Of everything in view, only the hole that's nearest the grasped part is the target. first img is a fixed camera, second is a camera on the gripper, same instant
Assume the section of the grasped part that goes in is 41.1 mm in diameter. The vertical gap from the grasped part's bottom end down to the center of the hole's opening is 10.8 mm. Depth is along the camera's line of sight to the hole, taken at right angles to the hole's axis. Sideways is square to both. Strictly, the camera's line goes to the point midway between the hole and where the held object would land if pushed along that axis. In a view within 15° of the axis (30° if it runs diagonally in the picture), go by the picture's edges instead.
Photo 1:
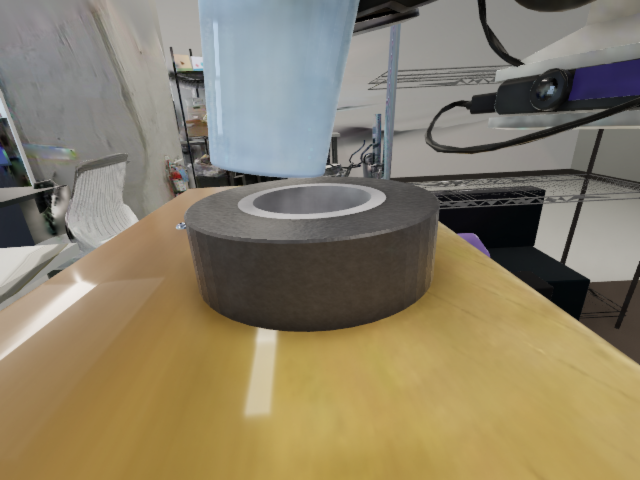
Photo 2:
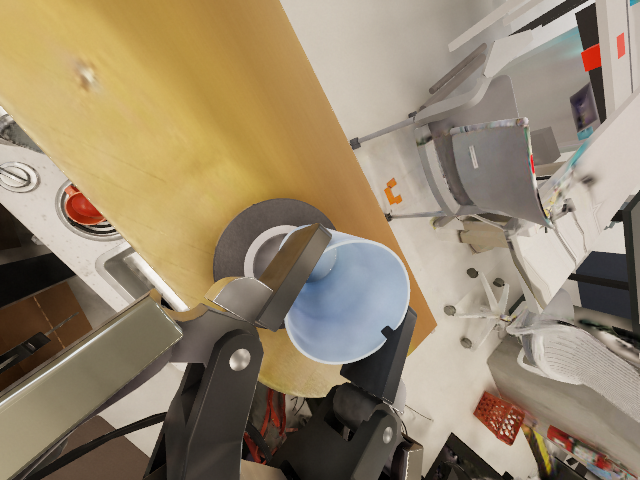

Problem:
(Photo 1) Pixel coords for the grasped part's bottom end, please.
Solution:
(269, 169)

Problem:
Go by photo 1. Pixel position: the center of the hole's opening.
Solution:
(312, 197)

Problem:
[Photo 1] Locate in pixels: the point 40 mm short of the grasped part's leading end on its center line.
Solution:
(277, 35)

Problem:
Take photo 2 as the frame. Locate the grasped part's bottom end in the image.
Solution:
(308, 254)

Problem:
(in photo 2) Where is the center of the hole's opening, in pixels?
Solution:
(285, 265)

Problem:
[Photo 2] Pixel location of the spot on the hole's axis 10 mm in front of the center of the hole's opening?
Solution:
(290, 268)

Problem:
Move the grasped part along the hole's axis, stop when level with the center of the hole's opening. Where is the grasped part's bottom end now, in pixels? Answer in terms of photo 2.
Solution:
(302, 252)

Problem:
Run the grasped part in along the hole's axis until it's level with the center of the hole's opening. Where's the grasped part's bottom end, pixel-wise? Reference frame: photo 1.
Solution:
(272, 200)

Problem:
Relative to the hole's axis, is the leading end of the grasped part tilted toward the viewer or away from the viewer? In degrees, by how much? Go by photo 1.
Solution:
toward, 2 deg

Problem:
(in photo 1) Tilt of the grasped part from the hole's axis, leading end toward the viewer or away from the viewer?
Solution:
toward

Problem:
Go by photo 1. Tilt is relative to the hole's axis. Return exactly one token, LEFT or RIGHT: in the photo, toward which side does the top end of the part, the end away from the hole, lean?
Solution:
RIGHT

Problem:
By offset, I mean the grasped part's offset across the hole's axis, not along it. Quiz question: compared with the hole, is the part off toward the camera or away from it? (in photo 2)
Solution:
Away from it

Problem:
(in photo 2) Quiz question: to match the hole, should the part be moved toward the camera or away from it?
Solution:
Toward it
